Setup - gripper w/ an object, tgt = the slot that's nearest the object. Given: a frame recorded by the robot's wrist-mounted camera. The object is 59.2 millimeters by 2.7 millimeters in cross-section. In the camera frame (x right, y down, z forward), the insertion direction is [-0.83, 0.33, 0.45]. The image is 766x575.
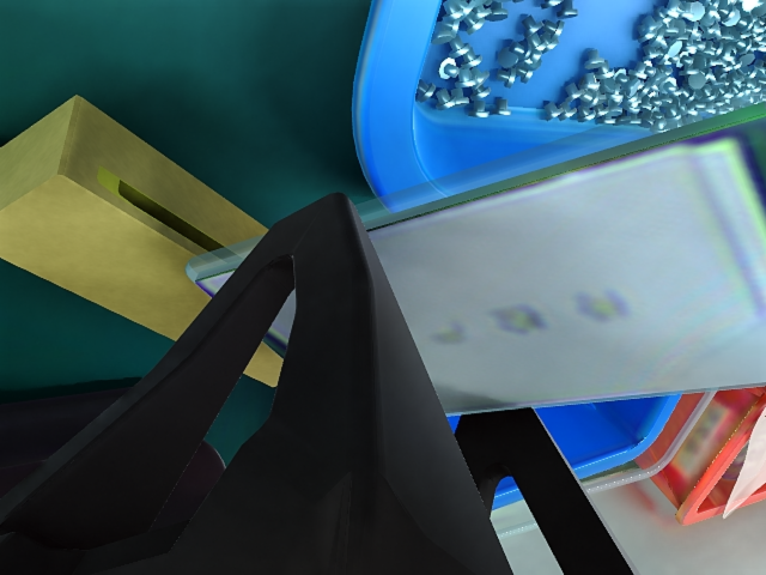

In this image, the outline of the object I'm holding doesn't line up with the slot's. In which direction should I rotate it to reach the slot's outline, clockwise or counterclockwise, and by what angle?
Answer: Counterclockwise, 14°.
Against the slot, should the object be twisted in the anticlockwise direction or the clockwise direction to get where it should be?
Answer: anticlockwise
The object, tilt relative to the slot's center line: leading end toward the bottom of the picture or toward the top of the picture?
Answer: Up
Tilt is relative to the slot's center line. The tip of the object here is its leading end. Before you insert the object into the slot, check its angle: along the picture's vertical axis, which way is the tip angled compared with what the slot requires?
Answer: Up
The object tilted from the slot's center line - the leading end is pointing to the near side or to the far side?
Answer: Far side
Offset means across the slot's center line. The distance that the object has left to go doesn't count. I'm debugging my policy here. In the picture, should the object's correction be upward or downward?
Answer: Upward
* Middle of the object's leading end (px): (279, 352)
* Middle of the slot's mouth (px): (232, 259)
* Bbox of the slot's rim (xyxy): [117, 179, 318, 319]
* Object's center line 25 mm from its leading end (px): (373, 335)
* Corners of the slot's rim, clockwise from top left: (119, 179), (318, 306), (318, 319), (117, 194)
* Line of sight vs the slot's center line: 53 degrees
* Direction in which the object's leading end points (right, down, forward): [-0.80, 0.18, 0.58]
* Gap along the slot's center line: 3.8 mm
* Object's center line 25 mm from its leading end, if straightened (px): (377, 315)
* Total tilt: 11 degrees
